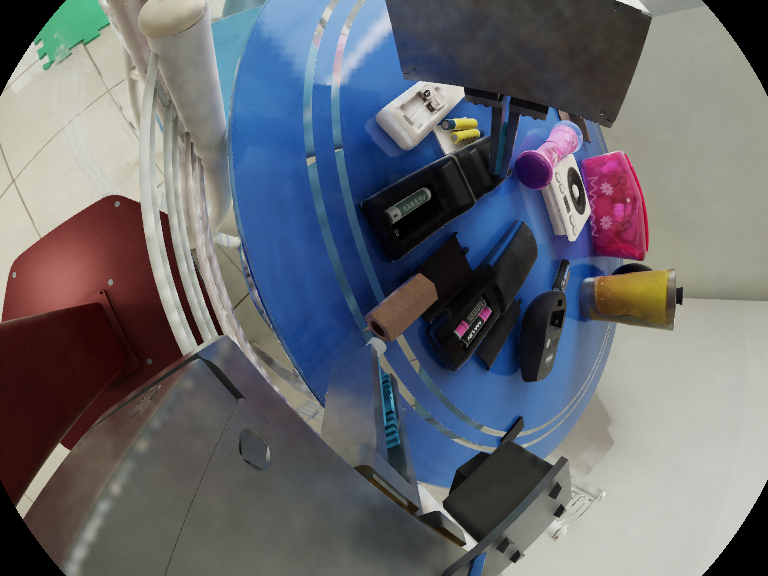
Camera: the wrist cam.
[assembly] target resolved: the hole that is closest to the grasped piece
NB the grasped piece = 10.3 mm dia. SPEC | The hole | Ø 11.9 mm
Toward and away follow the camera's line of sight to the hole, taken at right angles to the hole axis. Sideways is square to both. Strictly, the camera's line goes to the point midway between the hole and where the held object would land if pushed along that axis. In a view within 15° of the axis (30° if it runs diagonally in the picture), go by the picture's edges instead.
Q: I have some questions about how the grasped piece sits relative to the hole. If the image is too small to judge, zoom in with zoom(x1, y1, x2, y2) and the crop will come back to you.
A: zoom(330, 280, 430, 380)
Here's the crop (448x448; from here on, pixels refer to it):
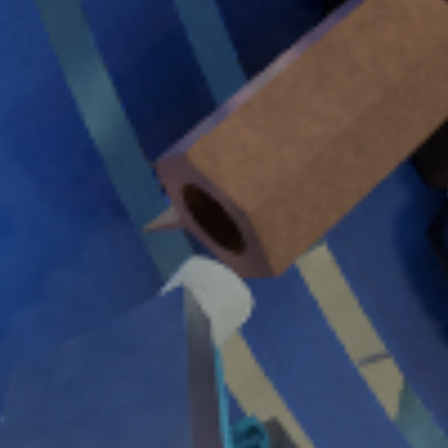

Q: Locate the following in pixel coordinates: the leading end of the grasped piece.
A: (223, 279)

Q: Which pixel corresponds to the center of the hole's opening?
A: (213, 219)

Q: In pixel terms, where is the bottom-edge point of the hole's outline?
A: (243, 253)

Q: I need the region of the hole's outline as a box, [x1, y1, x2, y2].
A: [181, 183, 245, 254]

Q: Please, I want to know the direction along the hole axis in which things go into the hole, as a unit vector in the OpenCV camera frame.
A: [0.70, -0.57, 0.43]

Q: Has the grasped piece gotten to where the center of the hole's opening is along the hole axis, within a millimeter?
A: No

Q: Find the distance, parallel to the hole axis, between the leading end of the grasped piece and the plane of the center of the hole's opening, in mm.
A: 6 mm

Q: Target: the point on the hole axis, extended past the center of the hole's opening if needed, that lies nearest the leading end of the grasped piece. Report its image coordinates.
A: (180, 248)

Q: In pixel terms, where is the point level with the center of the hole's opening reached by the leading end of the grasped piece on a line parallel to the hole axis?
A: (257, 250)

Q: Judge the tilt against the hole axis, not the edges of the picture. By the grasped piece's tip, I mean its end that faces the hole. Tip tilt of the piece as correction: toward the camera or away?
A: As correction, the tip should be tilted 13° toward the camera.

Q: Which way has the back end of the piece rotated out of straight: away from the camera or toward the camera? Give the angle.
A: Toward the camera, 13°

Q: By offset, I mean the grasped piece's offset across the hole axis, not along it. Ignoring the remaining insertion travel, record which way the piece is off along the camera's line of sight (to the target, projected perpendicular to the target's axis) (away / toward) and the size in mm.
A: Toward, 5 mm

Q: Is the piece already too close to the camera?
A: Yes

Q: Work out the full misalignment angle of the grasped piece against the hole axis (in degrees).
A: 15 degrees
